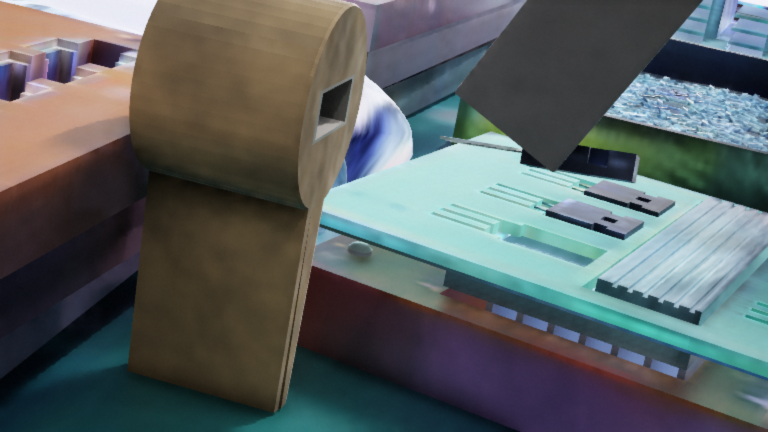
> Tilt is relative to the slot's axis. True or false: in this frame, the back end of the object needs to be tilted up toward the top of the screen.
False
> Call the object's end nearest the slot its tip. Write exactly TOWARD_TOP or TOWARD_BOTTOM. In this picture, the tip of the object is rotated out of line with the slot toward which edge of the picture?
TOWARD_BOTTOM
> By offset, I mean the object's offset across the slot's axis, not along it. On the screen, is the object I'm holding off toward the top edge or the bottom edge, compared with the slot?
bottom
